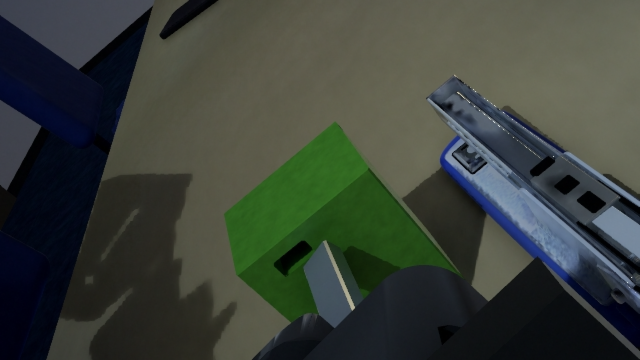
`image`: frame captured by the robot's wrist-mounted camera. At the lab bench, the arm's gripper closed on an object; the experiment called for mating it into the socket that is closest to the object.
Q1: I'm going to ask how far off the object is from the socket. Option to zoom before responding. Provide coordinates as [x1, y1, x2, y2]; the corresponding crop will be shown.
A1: [230, 170, 370, 310]
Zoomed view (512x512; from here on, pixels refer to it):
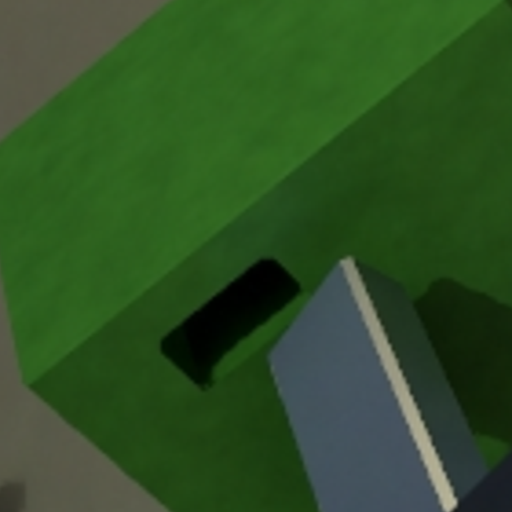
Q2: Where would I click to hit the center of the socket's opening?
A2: (235, 323)
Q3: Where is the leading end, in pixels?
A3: (333, 322)
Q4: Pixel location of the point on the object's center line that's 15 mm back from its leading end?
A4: (376, 431)
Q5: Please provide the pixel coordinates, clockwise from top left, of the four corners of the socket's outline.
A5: (153, 345), (268, 252), (317, 301), (204, 392)
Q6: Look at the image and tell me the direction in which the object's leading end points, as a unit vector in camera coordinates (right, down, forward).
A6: [-0.22, -0.44, 0.87]
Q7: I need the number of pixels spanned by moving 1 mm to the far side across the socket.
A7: 10.0
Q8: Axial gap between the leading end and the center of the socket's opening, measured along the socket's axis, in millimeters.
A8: 4.7 mm
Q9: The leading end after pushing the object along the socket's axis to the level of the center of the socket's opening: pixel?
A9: (320, 292)
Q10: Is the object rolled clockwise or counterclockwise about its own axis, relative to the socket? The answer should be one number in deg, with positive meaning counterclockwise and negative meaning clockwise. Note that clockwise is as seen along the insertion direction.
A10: 17
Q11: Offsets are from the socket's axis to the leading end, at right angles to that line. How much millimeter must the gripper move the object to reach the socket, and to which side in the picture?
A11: 7.4 mm to the left
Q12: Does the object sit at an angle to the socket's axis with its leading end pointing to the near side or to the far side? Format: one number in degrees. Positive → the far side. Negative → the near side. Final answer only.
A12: 0
